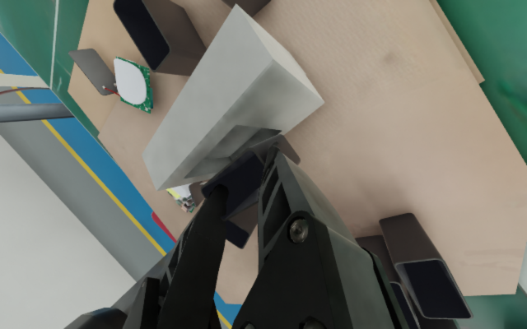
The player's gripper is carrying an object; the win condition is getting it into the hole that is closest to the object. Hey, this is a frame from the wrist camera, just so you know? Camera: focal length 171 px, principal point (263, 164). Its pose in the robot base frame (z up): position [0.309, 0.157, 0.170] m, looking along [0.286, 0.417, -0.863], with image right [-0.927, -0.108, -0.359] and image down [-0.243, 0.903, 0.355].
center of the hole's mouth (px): (235, 153)
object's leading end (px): (242, 158)
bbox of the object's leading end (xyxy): [198, 132, 280, 188]
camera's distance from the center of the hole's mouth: 12.8 cm
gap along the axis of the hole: 6.0 mm
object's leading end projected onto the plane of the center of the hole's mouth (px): (238, 151)
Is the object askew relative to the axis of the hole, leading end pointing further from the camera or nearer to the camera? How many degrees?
nearer, 11°
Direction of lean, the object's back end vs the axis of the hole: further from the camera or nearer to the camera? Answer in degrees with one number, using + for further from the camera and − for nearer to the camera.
11
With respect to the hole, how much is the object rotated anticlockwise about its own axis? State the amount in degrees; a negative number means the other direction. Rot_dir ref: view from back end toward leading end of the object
0
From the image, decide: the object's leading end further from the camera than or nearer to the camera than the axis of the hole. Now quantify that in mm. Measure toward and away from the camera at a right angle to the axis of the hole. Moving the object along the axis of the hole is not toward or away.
Can't tell exactly from this view: somewhere between 2.0 mm nearer and 8.0 mm further. I'd look again from closer, or from another side.
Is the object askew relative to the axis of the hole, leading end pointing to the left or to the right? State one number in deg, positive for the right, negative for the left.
-7
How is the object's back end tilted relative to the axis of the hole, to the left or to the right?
right
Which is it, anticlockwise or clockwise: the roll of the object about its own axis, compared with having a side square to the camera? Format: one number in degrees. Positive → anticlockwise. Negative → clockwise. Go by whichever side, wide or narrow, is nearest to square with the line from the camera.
35
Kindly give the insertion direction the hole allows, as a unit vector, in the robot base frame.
[0.71, -0.64, -0.29]
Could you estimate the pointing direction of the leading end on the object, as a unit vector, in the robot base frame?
[0.74, -0.67, -0.07]
